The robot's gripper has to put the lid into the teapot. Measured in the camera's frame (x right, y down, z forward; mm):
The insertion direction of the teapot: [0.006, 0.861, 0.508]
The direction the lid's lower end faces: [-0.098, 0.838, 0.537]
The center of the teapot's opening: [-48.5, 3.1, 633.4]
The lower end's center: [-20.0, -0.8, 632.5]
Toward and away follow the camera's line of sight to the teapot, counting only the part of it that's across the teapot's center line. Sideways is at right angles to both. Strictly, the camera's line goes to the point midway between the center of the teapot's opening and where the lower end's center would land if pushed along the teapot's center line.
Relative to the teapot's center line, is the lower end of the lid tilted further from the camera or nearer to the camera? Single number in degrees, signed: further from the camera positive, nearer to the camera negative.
3

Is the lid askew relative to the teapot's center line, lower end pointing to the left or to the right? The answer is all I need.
left

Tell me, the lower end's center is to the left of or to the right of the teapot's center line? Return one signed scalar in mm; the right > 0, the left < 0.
28.5
